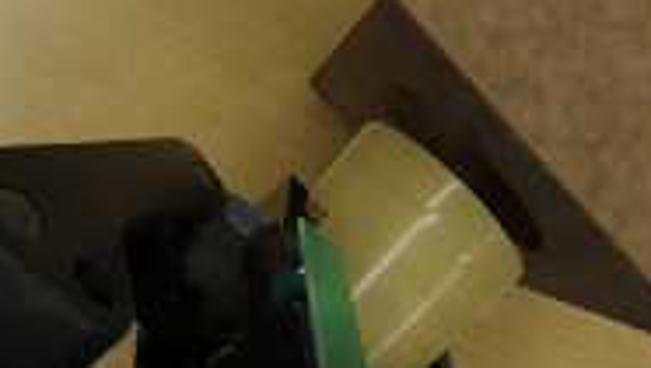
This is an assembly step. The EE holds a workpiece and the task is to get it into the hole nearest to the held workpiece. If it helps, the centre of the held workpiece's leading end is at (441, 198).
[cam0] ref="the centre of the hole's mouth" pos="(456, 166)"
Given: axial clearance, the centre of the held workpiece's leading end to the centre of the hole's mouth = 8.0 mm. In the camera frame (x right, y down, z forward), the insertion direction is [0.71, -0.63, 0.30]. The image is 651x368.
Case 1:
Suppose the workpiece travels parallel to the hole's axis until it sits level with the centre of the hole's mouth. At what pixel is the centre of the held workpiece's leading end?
(467, 172)

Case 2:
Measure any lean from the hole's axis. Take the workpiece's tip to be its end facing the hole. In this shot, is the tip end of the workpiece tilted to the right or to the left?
It's tilted to the left.

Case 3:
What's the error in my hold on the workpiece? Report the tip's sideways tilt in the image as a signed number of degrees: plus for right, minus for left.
-2°

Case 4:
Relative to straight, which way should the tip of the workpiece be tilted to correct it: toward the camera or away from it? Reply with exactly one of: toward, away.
toward

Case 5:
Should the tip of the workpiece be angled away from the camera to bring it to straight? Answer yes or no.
no

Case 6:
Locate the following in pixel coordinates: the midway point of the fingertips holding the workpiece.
(332, 285)

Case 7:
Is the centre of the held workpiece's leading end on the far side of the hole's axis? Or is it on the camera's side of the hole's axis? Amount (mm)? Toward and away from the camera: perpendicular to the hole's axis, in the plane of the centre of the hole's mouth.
Can't tell exactly from this view: probably between 12 mm to the camera's side and 4 mm to the far side. A closer look or another angle would help.

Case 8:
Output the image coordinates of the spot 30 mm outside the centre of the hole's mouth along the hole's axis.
(357, 265)

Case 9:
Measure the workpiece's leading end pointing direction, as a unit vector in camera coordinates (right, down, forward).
[0.68, -0.64, 0.35]

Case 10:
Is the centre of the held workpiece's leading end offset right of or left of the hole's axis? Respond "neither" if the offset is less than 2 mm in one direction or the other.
right

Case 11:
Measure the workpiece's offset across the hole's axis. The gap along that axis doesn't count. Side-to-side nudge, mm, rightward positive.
-3 mm
